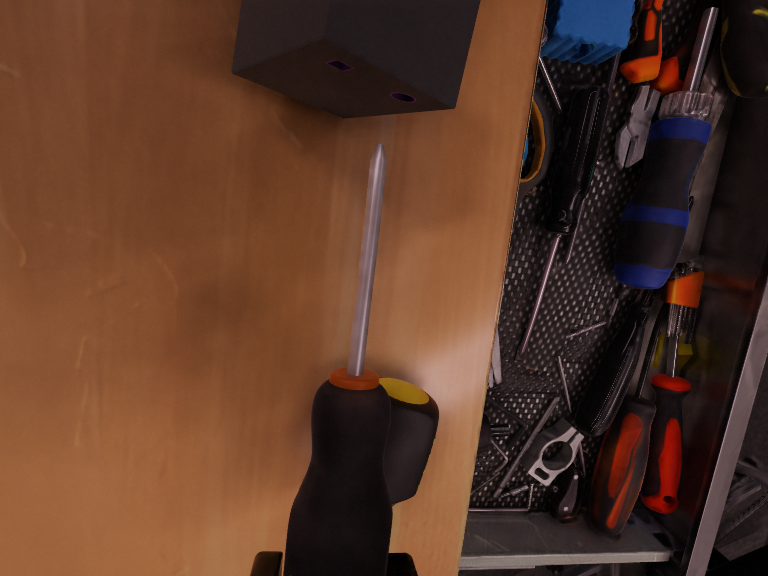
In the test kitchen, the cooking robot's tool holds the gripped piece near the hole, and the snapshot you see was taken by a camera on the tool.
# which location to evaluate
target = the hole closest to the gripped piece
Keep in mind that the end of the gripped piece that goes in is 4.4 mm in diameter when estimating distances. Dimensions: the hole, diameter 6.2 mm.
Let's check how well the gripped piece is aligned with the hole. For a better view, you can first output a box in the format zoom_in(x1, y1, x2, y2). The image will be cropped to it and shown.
zoom_in(280, 20, 530, 270)
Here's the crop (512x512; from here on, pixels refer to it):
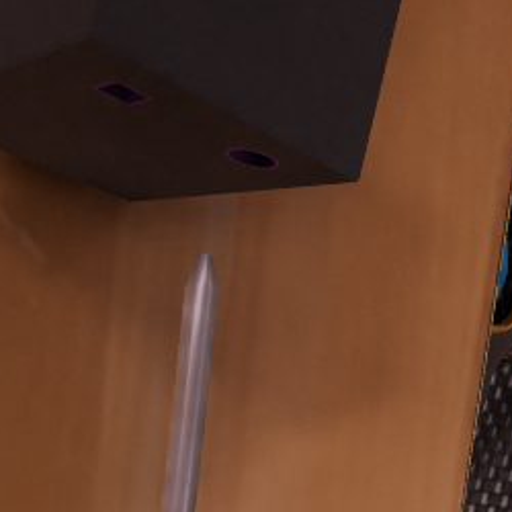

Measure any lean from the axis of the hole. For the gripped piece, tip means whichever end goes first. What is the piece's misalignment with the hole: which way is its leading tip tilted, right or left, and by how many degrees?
Left, 6 degrees

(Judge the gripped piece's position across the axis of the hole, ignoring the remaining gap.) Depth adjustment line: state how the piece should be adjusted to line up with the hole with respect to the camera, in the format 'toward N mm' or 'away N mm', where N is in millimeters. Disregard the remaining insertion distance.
away 5.1 mm

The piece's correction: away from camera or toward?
Away from the camera.

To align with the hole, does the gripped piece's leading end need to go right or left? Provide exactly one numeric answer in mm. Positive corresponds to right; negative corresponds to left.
3.4

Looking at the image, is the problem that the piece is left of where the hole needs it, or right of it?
It's left of it.

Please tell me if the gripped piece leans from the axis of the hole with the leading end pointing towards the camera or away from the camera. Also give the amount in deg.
away, 7 degrees

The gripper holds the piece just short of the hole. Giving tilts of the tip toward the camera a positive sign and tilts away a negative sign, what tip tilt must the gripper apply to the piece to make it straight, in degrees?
+7°

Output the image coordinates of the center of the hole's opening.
[252, 158]

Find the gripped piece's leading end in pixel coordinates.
[205, 255]

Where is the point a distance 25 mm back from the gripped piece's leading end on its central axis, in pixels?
[184, 449]

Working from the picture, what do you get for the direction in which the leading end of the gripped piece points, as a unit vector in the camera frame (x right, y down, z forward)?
[0.11, -0.99, -0.06]

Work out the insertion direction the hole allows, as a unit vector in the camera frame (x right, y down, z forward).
[0.21, -0.96, -0.16]

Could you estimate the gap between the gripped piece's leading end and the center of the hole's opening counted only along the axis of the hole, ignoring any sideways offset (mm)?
14.1 mm

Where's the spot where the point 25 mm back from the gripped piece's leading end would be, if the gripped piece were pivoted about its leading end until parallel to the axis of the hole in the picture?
[165, 446]

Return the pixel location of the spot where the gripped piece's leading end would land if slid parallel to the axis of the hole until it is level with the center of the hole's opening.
[229, 140]

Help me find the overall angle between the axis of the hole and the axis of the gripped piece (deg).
9 degrees
